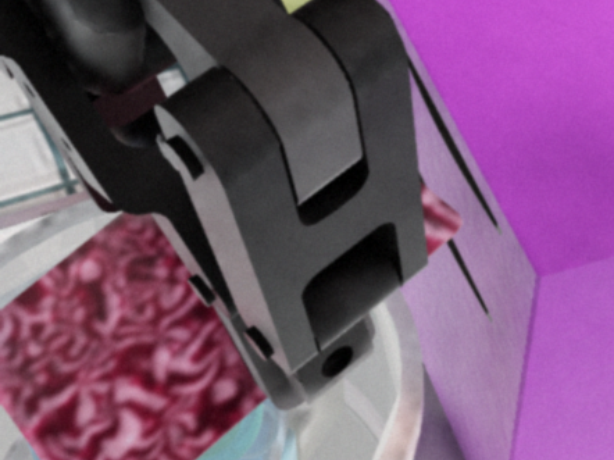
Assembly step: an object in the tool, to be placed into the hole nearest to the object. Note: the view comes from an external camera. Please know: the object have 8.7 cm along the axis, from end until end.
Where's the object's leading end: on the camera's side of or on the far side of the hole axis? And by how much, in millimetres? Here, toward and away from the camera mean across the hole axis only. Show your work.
Leading end at (378, 144), hole at (441, 127)
Gap along the axis ≈ 13.7 mm
Pushed straight in, it lands at (442, 129)
Its miss has a component of 0.1 px towards the camera
Scale that way ≈ 1.35 px/mm
Offset = 0.1 / 1.35 = 0.1 mm
So: 0.1 mm to the camera's side

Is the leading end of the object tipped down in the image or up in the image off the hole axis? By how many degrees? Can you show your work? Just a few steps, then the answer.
Leading end at (378, 144)
50 mm back along its center line: (183, 310)
If it were straight, that would be at (128, 204)
The difference has a component of 116.3 px down in the image
At about 5.25 px/mm, that's 116.3 / 5.25 = 22.2 mm
Its back end leans asin(22.2 / 50) = 26° that way, so its leading end points up in the image
So: 26° up

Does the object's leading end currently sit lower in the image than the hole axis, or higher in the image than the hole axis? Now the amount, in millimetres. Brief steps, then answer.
Leading end at (378, 144), hole at (441, 127)
Gap along the axis ≈ 13.7 mm
Pushed straight in, it lands at (442, 129)
Its miss has a component of 1.9 px down in the image
Scale that way ≈ 4.92 px/mm
Offset = 1.9 / 4.92 = 0.4 mm
So: 0.4 mm lower

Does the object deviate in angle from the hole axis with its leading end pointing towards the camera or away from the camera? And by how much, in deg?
0°

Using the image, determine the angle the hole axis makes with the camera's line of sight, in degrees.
74

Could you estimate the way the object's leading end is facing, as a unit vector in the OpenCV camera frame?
[0.73, -0.64, 0.23]

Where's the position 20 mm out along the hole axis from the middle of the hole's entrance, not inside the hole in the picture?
(347, 150)

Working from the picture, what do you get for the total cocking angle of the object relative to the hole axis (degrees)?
26
